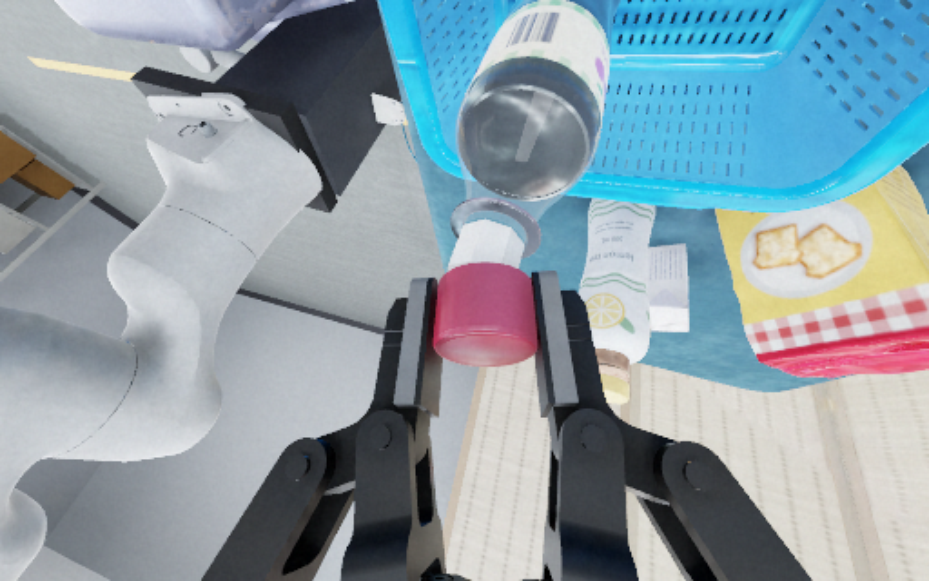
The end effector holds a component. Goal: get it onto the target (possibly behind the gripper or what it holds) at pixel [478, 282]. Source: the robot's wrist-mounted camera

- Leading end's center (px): x=485, y=289
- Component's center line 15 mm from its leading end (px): x=484, y=333
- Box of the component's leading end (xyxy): [438, 262, 533, 310]
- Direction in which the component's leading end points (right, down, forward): [0.04, -0.86, 0.51]
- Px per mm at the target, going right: 2.9
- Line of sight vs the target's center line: 62°
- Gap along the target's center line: 5 mm
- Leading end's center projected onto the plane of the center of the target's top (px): x=489, y=275
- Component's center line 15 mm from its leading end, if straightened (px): x=471, y=332
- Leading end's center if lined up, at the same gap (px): x=474, y=295

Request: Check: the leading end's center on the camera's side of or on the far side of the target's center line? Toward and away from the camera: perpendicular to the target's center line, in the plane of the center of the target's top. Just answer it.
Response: Camera's side

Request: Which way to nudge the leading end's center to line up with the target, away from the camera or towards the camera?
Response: Away

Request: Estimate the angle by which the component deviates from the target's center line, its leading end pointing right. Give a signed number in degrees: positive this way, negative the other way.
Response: -14

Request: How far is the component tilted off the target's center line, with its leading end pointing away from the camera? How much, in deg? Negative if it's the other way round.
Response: 5
